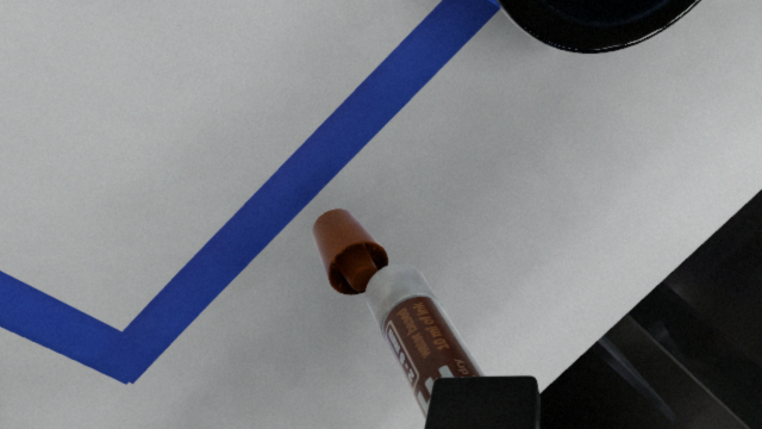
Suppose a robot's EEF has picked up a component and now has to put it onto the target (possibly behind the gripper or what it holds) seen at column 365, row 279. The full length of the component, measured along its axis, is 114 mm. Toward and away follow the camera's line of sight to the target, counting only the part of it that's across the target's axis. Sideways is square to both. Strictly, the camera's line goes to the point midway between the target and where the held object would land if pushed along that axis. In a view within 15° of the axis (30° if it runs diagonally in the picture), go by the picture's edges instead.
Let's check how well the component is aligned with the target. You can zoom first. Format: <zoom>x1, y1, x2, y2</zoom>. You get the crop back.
<zoom>310, 250, 470, 410</zoom>
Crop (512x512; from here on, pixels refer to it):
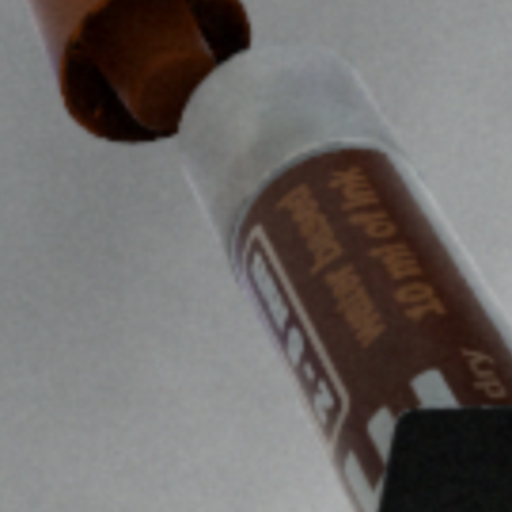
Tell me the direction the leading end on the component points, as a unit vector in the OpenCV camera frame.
[-0.29, -0.45, 0.85]
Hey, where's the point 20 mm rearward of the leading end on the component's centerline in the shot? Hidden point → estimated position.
[345, 256]
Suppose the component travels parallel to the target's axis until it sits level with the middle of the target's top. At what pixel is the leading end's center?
[258, 104]
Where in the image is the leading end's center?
[271, 125]
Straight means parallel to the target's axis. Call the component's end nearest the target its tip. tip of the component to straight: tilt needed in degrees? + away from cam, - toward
-6°
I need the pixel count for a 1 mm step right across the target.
11.2
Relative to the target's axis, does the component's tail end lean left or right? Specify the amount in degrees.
2 deg left
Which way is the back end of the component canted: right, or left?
It's canted left.
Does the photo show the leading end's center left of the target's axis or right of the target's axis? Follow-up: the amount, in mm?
5.7 mm right
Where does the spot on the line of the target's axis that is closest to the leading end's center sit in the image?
[190, 115]
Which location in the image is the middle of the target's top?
[178, 95]
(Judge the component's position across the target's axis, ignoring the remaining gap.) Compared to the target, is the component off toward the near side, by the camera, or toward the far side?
Toward the far side, 6.2 mm.
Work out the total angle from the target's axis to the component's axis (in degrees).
6
